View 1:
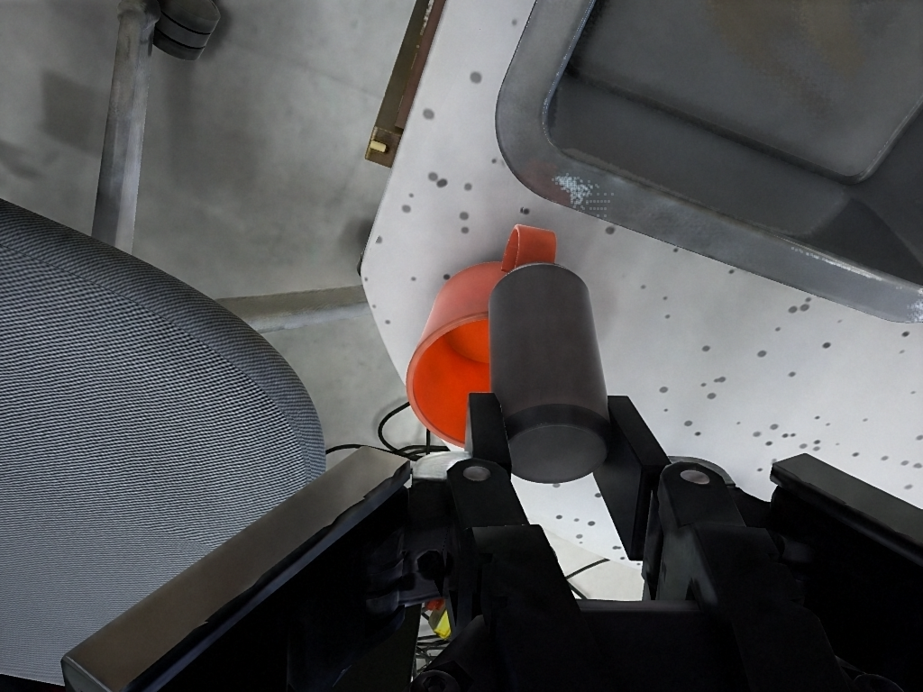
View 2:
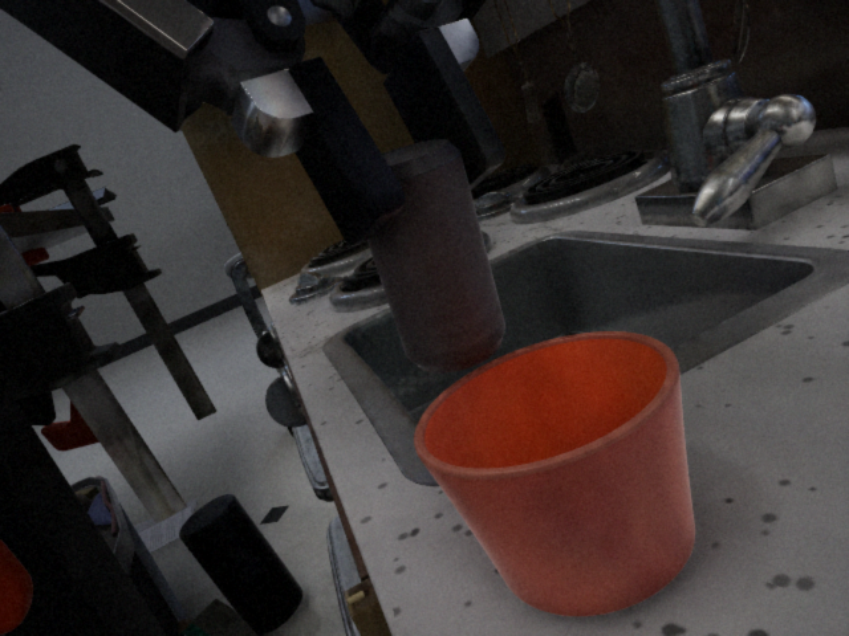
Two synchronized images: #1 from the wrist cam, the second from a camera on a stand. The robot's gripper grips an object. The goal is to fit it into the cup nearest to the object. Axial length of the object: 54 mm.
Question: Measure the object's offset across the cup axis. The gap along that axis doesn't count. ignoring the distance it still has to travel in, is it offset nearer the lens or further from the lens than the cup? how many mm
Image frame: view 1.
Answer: nearer the lens, 36.1 mm
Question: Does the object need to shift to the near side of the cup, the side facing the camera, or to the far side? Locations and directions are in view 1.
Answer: far
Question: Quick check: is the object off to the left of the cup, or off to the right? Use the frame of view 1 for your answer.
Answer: It's off to the right.
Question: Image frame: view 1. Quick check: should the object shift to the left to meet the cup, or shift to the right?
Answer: It should shift to the left.
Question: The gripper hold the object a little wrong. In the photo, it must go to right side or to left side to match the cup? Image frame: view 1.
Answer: Left side
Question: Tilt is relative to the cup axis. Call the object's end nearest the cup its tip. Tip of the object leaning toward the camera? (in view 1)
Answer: Yes
